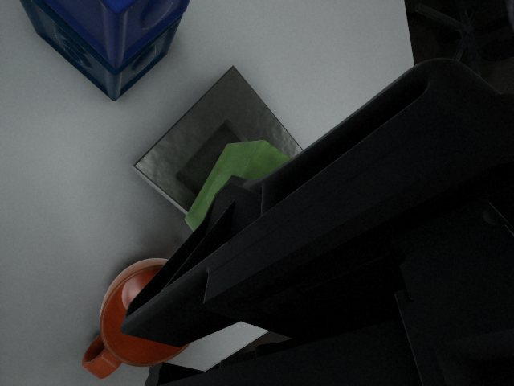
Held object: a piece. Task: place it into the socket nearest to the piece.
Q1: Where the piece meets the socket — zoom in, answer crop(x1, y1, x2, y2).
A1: crop(70, 30, 370, 330)
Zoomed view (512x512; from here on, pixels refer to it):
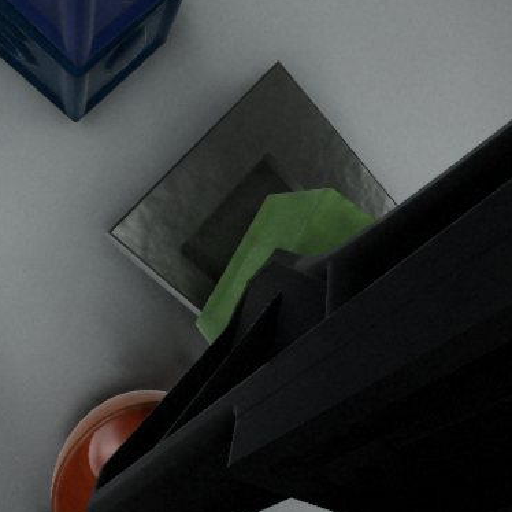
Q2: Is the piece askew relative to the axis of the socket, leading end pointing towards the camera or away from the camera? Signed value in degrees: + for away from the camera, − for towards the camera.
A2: 4
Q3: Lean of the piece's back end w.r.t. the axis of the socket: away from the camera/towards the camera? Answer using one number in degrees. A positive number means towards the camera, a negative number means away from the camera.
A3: 4
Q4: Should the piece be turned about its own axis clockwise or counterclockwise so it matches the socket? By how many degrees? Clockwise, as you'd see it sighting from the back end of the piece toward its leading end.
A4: 13 degrees clockwise
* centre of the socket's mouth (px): [273, 245]
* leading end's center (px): [291, 291]
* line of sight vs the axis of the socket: 23 degrees
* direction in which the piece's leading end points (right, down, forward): [-0.41, -0.13, 0.90]
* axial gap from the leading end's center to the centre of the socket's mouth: 19 mm
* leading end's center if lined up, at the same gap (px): [292, 243]
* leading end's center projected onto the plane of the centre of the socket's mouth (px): [272, 288]
